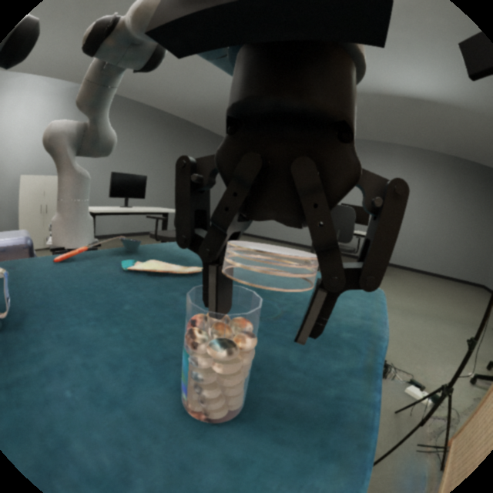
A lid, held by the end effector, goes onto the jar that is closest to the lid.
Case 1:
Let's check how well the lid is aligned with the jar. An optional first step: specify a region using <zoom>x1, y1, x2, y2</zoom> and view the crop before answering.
<zoom>120, 200, 370, 450</zoom>
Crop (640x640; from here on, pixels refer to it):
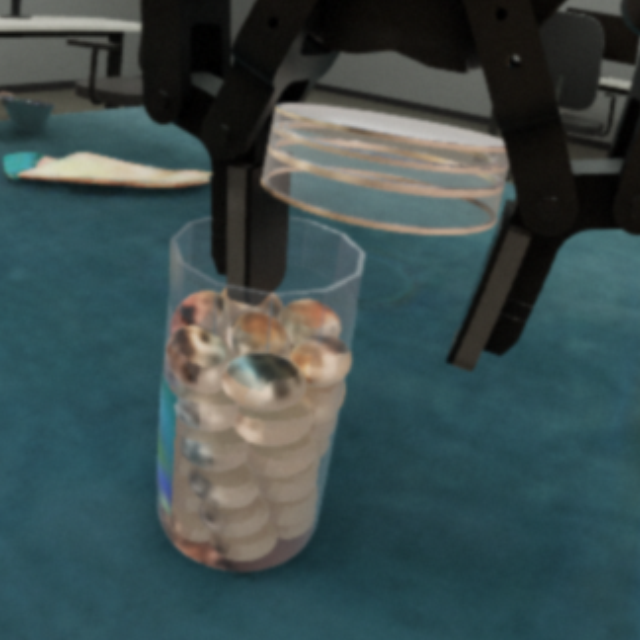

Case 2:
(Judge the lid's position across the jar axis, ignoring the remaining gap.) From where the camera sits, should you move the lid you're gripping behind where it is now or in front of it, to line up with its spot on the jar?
Behind
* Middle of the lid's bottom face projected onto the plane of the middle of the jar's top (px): [368, 267]
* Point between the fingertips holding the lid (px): [358, 316]
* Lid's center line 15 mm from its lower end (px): [390, 134]
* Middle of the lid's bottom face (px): [379, 198]
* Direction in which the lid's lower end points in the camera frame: [-0.16, 0.98, 0.09]
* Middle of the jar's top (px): [268, 247]

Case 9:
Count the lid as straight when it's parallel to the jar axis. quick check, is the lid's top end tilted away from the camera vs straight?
yes
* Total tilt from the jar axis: 6°
